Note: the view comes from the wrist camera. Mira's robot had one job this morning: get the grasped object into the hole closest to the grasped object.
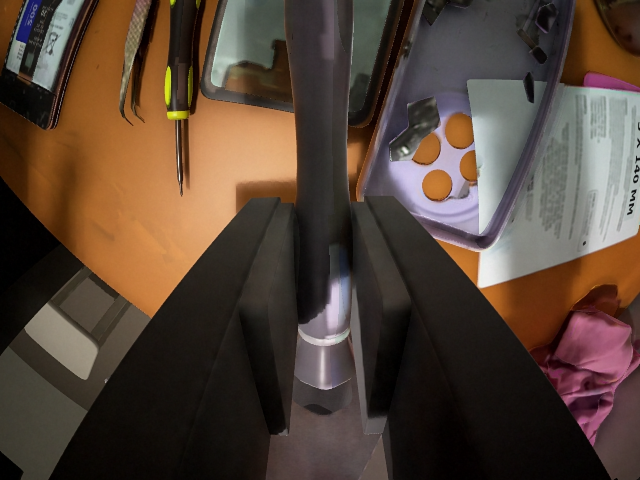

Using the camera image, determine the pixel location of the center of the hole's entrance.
[321, 388]
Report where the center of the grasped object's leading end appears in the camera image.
[324, 367]
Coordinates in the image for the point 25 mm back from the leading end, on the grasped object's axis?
[323, 294]
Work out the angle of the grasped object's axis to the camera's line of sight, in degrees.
41
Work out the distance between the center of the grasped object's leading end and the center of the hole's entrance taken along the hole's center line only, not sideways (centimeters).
1.10
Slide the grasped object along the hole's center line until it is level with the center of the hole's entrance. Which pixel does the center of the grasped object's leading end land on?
[320, 389]
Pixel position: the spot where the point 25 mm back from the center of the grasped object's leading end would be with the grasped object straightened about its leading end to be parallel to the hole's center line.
[337, 297]
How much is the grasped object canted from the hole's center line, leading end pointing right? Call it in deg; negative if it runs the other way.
8
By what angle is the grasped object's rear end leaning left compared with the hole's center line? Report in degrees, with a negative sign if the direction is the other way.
8
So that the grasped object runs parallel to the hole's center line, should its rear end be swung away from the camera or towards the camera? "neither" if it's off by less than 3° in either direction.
neither
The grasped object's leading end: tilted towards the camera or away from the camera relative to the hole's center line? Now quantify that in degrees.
1° towards
